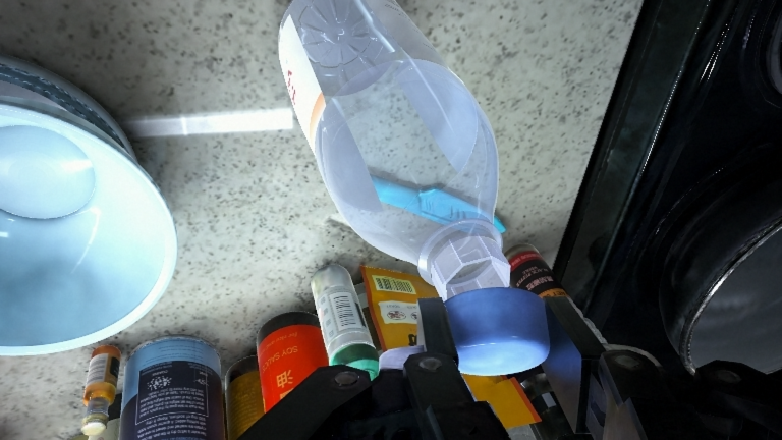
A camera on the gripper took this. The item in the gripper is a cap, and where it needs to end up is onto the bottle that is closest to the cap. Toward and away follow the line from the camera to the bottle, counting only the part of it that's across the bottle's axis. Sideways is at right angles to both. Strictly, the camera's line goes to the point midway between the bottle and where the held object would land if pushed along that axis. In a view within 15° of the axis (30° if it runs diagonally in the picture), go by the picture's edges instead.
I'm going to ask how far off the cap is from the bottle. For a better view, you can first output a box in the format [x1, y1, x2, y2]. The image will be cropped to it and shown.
[340, 180, 570, 410]
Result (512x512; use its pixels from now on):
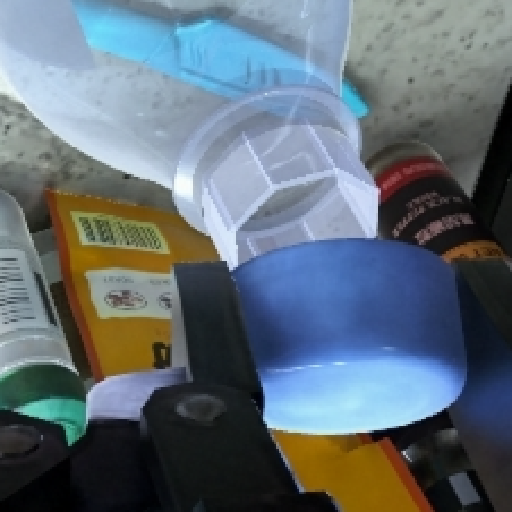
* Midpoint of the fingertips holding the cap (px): (333, 323)
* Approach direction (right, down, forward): [-0.27, -0.60, 0.75]
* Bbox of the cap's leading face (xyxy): [215, 236, 455, 335]
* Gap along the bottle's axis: 22.6 mm

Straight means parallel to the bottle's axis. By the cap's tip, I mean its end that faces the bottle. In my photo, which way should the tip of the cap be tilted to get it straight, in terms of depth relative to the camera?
Away from the camera

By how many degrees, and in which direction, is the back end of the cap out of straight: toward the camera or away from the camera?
11°, away from the camera
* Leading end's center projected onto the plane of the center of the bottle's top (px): (273, 179)

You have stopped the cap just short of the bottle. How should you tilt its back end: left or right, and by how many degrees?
Right, 20°

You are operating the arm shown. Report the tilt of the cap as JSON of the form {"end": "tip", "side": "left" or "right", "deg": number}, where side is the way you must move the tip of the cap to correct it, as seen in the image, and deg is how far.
{"end": "tip", "side": "left", "deg": 20}
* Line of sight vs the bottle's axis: 51 degrees
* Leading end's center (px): (333, 289)

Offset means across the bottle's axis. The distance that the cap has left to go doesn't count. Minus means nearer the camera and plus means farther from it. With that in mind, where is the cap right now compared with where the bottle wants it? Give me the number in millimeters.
-14.3 mm
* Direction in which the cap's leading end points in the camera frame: [-0.01, -0.84, 0.55]
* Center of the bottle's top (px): (303, 233)
